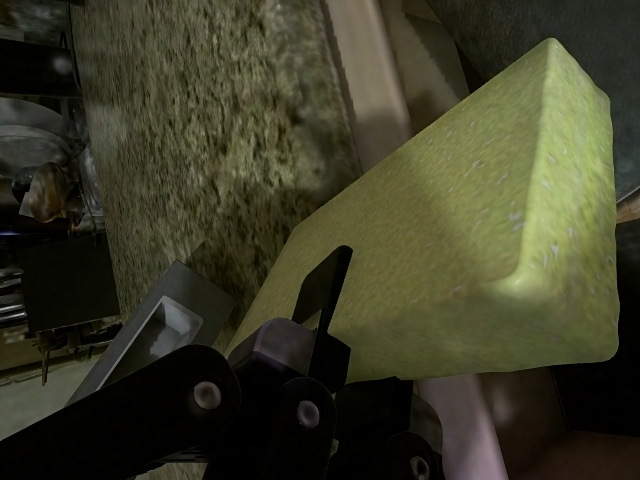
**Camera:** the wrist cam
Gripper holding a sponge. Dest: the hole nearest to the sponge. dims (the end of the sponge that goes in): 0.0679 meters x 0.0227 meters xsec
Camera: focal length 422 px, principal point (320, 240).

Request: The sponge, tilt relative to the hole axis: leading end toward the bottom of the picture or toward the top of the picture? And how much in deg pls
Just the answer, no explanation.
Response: 1° down
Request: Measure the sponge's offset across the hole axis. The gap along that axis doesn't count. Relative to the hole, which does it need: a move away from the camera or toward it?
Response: toward
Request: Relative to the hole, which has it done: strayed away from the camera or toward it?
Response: away
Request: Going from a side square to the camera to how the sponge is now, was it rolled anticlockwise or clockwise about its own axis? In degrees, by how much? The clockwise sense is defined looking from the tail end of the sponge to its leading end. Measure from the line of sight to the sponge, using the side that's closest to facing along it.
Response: 35° anticlockwise
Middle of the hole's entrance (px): (145, 367)
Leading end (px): (280, 306)
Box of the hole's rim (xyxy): [76, 299, 200, 447]
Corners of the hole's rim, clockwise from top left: (162, 299), (200, 323), (124, 447), (76, 422)
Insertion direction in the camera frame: [-0.53, 0.33, 0.78]
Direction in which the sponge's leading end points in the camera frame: [-0.53, 0.34, 0.78]
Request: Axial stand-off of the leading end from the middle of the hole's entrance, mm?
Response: Can't tell exactly from nearly end-on: about 92 to 118 mm. A look from the side would settle it.
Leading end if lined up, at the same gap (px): (207, 341)
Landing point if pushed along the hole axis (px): (199, 342)
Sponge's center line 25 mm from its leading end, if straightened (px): (314, 291)
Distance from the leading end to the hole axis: 32 mm
